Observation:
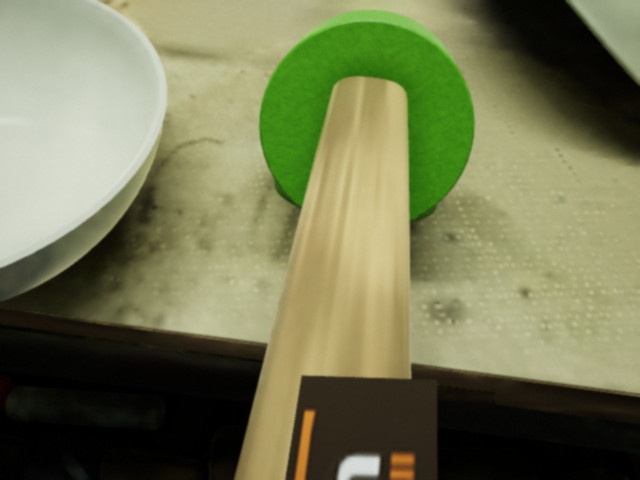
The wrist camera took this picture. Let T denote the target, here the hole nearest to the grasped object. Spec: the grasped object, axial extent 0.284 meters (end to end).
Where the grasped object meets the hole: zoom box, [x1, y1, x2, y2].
[260, 0, 550, 290]
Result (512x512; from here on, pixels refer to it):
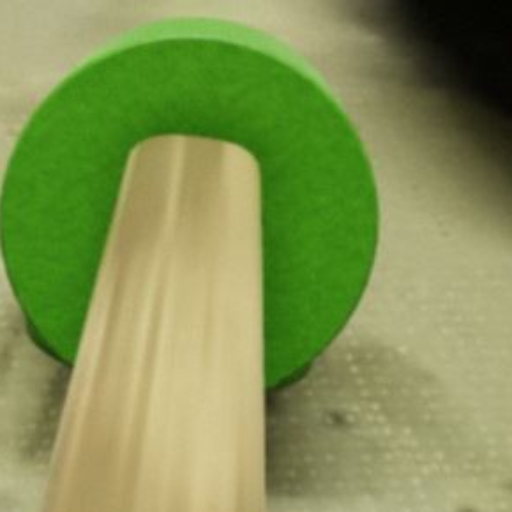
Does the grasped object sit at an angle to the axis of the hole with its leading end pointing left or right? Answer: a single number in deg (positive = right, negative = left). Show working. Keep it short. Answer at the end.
Leading end at [191, 182]
50 mm back along its center line: [173, 329]
If it were straight, that would be at [179, 273]
The difference has a component of 4.4 px left
At about 8.06 px/mm, that's 4.4 / 8.06 = 0.5 mm
Its back end leans asin(0.5 / 50) = 1° that way, so its leading end points right
=> 1
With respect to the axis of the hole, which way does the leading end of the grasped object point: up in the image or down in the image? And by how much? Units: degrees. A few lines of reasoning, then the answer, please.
Leading end at [191, 182]
50 mm back along its center line: [173, 329]
If it were straight, that would be at [179, 273]
The difference has a component of 58.0 px down in the image
At about 7.69 px/mm, that's 58.0 / 7.69 = 7.5 mm
Its back end leans asin(7.5 / 50) = 9° that way, so its leading end points up in the image
=> 9° up
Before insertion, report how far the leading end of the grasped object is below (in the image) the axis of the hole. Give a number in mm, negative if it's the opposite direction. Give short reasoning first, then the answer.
Leading end at [191, 182], hole at [185, 233]
Gap along the axis ≈ 4.5 mm
Pushed straight in, it lands at [192, 176]
Its miss has a component of 56.5 px up in the image
Scale that way ≈ 5.91 px/mm
Offset = 56.5 / 5.91 = 9.6 mm
=> -9.6
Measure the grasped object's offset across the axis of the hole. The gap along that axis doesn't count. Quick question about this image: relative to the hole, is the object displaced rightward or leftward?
It's displaced rightward.
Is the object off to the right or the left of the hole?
It's off to the right.
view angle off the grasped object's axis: 21°
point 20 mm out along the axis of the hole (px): [181, 267]
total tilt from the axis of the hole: 9°
